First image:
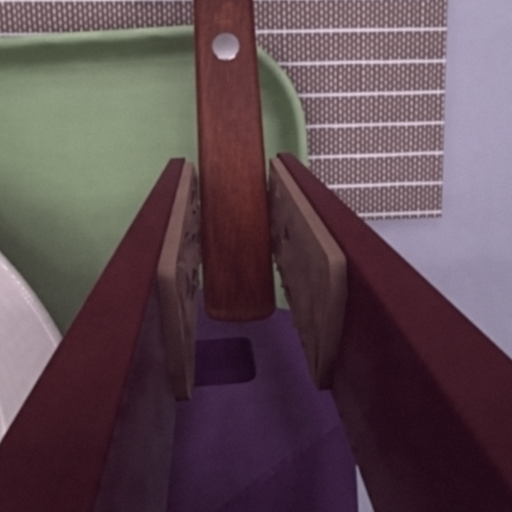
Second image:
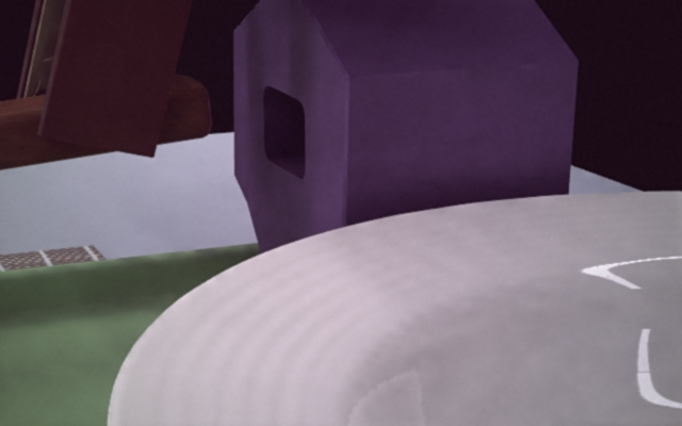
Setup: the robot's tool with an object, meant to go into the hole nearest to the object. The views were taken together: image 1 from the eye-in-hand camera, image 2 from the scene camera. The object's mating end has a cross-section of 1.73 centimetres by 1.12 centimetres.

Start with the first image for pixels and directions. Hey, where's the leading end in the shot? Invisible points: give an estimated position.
(240, 315)
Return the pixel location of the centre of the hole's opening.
(211, 359)
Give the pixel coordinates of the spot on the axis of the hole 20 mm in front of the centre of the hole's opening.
(204, 287)
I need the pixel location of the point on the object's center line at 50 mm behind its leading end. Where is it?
(229, 108)
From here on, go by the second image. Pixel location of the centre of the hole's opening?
(283, 131)
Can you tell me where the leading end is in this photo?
(205, 103)
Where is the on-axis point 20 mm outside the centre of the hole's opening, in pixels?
(196, 139)
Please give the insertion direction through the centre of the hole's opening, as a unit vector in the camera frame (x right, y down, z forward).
[0.90, -0.11, 0.42]
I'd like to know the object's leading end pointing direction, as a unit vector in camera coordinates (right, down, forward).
[0.91, -0.18, 0.37]
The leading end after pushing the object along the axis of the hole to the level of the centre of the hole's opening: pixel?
(268, 98)
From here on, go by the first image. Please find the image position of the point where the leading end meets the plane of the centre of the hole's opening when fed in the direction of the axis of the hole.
(244, 373)
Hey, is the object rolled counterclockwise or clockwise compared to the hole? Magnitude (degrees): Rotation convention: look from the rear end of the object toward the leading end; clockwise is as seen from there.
Clockwise, 1°
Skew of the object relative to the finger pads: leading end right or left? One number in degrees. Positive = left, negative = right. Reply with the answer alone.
0
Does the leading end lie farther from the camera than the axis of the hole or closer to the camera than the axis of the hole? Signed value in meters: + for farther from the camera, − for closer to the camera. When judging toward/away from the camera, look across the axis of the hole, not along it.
-0.006
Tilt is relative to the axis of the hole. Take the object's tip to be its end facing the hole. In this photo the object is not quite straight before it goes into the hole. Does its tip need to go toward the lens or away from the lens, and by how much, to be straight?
Away from the lens, 5°
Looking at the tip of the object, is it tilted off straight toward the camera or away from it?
Toward
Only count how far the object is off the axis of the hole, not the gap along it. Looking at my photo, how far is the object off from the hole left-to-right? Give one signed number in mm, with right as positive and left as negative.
+8 mm
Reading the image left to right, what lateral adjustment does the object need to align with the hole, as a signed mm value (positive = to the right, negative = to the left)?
-8 mm
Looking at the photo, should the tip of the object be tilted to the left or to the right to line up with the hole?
To the right.
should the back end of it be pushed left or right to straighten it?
left
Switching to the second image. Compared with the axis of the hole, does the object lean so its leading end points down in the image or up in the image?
Up
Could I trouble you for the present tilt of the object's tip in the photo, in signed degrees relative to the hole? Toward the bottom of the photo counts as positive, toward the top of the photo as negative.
-5°
